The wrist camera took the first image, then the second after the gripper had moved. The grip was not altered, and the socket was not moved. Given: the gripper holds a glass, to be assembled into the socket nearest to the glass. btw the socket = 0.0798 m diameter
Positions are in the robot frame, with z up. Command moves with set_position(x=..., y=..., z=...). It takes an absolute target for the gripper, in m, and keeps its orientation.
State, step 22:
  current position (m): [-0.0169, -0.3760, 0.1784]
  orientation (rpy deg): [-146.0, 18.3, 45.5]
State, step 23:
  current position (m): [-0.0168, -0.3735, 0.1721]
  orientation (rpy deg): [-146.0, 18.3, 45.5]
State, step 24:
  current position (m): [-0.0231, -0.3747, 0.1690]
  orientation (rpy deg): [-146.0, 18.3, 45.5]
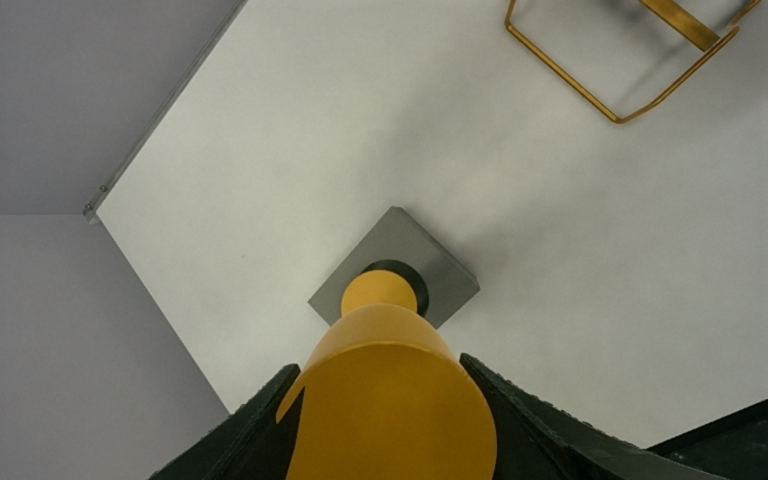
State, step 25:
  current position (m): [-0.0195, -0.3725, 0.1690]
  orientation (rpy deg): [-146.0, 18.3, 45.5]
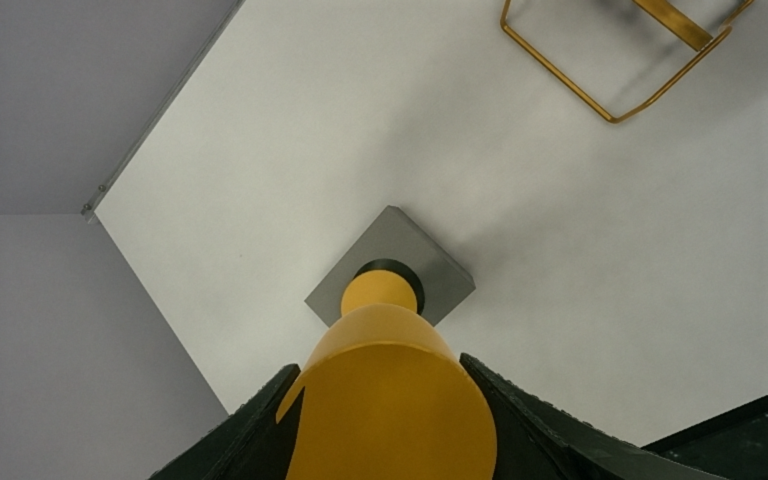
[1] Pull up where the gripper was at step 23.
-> [-0.0168, -0.3735, 0.1721]
